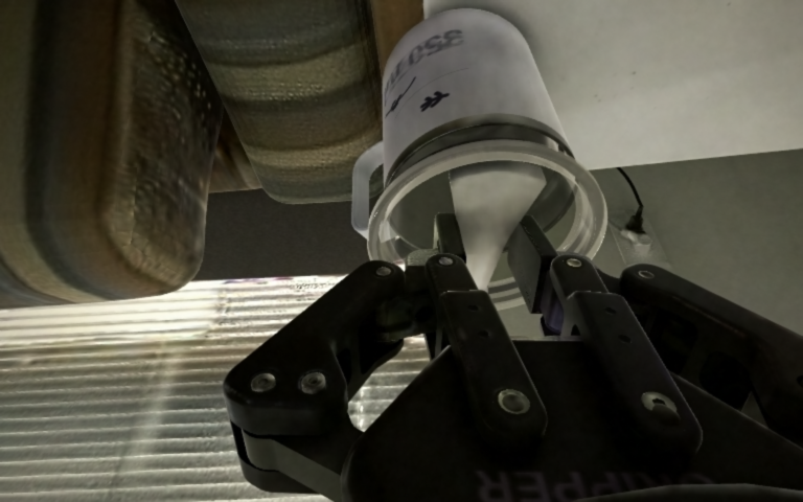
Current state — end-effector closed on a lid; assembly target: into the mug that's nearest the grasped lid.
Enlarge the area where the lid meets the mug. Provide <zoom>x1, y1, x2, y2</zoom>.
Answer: <zoom>240, 0, 650, 410</zoom>
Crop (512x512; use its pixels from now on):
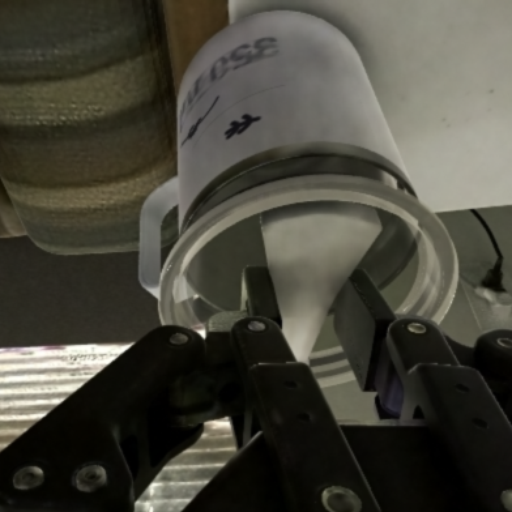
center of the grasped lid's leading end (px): (299, 283)
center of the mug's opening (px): (298, 253)
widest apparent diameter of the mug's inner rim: 238 px
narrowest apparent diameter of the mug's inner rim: 158 px
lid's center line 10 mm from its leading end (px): (303, 306)
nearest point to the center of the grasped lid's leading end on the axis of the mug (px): (308, 307)
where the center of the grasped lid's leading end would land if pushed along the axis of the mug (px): (289, 228)
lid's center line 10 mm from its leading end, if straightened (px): (304, 308)
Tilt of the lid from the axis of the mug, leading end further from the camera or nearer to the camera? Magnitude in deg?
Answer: 5 degrees further
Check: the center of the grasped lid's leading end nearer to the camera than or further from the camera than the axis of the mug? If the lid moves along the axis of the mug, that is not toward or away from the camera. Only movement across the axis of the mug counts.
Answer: nearer
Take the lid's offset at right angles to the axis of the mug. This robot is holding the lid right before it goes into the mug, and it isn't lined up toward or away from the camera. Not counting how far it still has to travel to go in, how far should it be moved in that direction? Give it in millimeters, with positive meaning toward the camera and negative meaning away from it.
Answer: -13.8 mm
